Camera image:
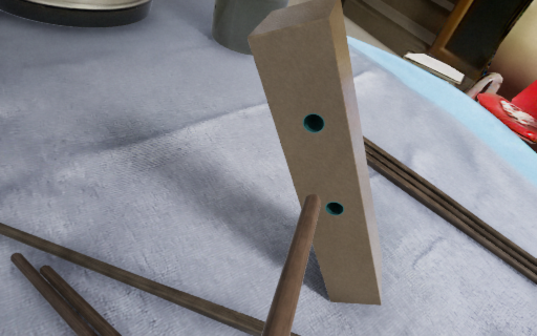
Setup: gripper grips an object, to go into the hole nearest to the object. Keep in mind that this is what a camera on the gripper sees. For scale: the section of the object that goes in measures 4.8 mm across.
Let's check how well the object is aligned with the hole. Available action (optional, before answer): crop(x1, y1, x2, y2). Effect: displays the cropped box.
crop(200, 90, 440, 330)
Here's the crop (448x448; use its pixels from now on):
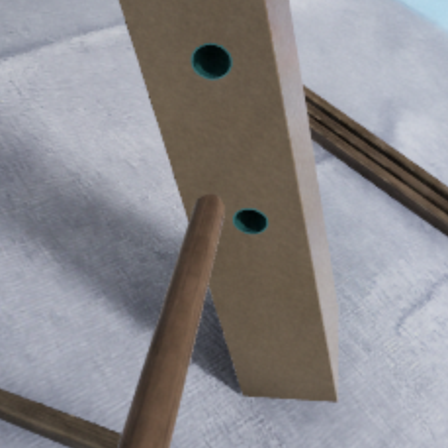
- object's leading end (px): [211, 202]
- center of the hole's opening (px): [211, 61]
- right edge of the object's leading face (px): [226, 206]
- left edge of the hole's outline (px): [193, 57]
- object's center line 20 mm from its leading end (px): [183, 304]
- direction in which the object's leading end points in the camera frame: [0.28, -0.55, 0.79]
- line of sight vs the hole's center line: 31 deg
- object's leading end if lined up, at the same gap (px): [175, 181]
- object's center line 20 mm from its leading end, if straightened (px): [187, 311]
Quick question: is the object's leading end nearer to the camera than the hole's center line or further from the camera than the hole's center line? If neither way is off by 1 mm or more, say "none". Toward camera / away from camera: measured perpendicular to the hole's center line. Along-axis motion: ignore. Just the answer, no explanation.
further
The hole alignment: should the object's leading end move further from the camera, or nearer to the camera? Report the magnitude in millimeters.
2.2 mm nearer
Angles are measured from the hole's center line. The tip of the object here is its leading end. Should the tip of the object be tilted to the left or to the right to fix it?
The tip should be tilted to the left.
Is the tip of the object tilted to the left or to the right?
The tip is tilted to the right.
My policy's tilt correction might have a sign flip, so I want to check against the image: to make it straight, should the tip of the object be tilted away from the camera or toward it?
The tip should be tilted toward the camera.
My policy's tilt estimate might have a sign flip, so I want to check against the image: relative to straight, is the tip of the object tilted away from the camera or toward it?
The tip is tilted away from the camera.
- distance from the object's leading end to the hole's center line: 6.1 mm
